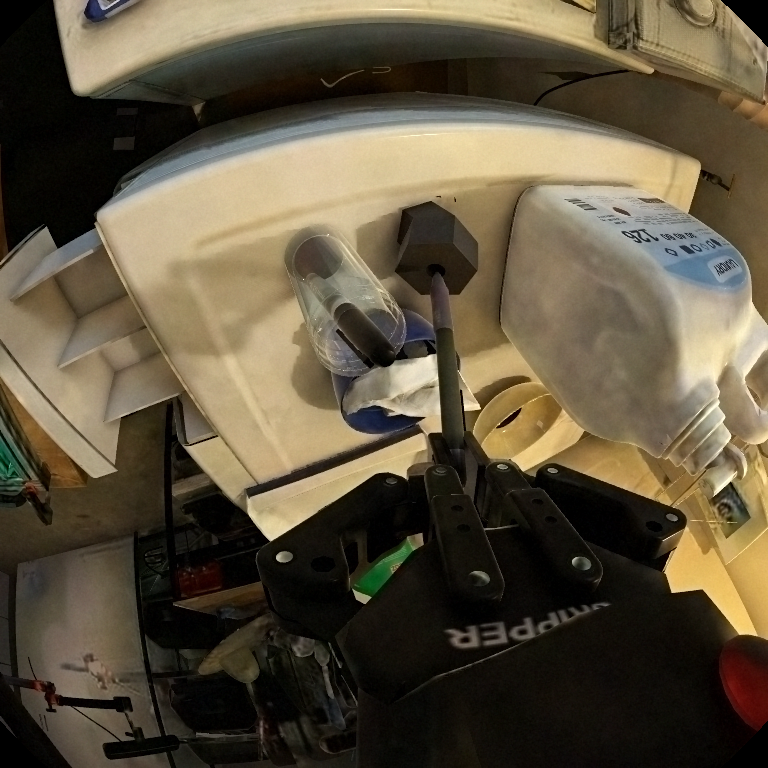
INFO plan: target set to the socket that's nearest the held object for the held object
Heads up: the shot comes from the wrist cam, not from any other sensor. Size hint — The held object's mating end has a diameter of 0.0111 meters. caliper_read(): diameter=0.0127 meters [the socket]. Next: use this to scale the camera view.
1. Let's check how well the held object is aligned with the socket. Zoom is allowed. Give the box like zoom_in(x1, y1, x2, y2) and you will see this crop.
zoom_in(400, 240, 500, 340)
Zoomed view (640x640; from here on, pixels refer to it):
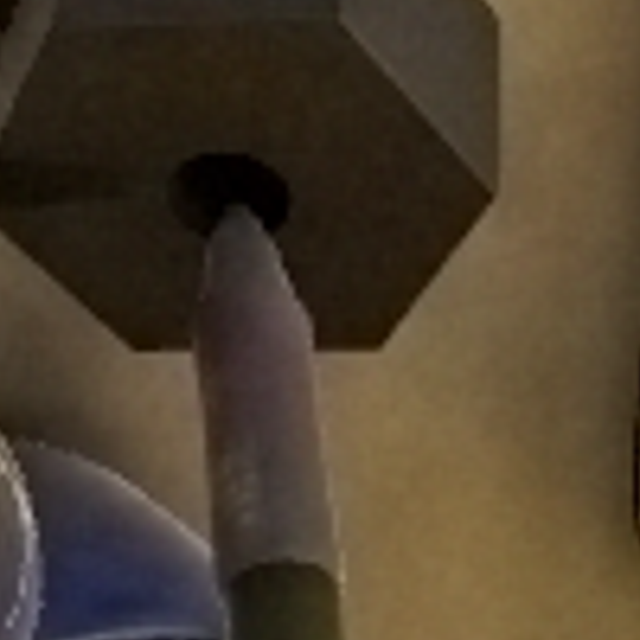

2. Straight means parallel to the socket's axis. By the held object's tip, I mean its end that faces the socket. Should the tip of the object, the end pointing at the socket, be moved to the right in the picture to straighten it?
Yes

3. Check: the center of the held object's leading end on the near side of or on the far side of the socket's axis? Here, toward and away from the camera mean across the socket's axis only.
near side

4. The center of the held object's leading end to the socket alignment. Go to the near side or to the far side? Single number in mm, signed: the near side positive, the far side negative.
-4

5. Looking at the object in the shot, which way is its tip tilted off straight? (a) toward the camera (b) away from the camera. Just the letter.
b

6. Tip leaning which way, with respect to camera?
Away from the camera.

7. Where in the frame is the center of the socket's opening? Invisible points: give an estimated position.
(227, 198)

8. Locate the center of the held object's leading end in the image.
(235, 212)

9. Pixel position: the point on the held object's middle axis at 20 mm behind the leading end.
(253, 357)

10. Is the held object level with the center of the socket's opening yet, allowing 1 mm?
no

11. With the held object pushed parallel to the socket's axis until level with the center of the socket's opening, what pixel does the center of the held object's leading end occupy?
(240, 171)

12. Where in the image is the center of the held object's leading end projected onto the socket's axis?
(222, 239)
